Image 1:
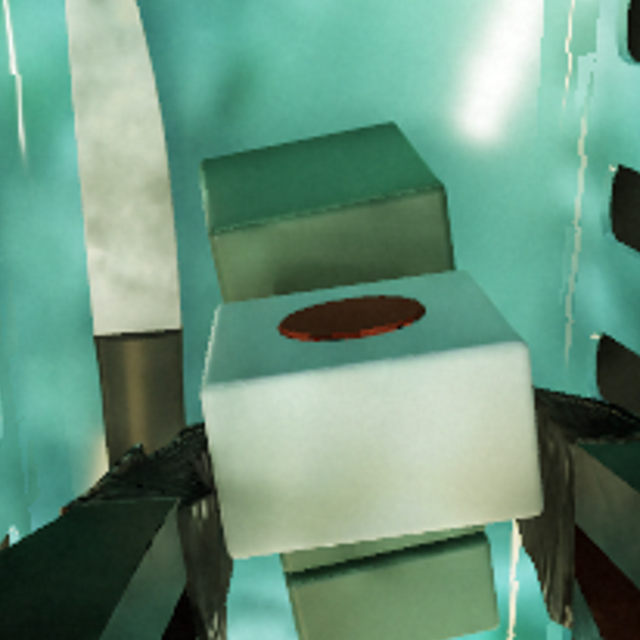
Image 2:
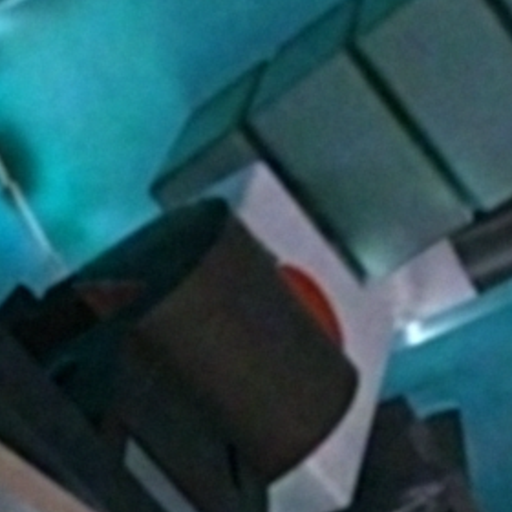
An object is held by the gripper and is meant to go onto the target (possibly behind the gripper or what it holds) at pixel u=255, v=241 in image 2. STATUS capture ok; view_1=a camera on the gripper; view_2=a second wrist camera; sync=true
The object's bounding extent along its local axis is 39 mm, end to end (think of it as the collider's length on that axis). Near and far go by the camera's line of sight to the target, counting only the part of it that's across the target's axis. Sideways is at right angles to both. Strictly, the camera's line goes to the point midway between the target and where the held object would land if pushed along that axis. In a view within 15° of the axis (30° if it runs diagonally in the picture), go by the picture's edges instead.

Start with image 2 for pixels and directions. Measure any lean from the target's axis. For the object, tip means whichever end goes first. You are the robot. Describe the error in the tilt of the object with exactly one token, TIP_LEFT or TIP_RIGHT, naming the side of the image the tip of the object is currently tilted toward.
TIP_RIGHT
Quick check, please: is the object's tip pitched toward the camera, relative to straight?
Yes
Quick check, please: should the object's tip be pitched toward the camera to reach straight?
No
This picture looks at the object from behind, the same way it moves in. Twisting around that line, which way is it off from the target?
Clockwise.
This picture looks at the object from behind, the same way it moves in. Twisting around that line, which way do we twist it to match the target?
Counterclockwise.
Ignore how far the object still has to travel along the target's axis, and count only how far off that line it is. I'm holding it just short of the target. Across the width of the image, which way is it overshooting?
To the right.
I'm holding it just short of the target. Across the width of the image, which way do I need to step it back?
To the left.
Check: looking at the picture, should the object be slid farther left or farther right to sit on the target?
Farther left
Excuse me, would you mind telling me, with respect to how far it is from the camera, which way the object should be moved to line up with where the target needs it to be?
Farther from the camera
